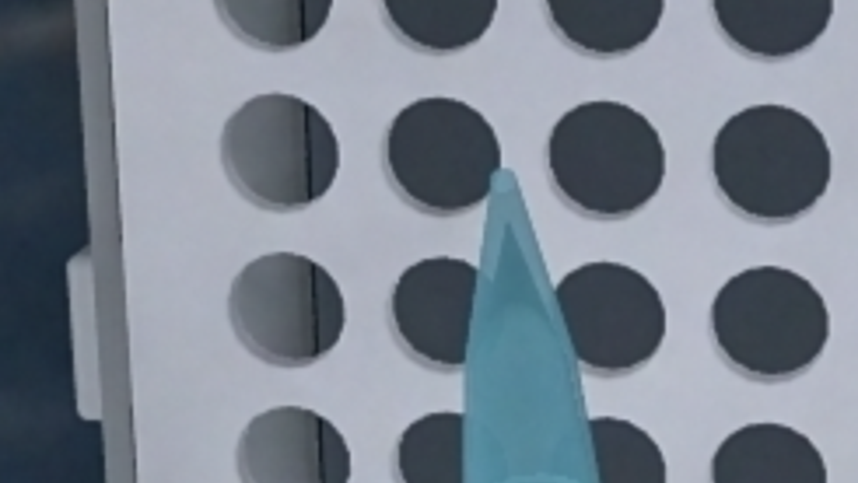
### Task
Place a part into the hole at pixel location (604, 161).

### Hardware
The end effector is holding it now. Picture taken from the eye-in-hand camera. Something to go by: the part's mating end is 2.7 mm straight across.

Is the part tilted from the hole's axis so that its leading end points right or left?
left
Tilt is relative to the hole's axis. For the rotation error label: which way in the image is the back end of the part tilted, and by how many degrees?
Right, 12°
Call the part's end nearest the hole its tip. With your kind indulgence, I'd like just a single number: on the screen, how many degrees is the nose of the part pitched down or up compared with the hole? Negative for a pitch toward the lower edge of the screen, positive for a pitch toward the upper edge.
+6°
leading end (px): (503, 179)
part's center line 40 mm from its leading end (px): (527, 437)
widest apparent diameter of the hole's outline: 122 px
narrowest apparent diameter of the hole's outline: 116 px
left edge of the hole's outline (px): (543, 159)
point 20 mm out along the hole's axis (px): (553, 239)
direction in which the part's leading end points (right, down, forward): [-0.08, -0.42, 0.90]
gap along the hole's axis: 4 mm
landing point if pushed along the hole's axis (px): (514, 166)
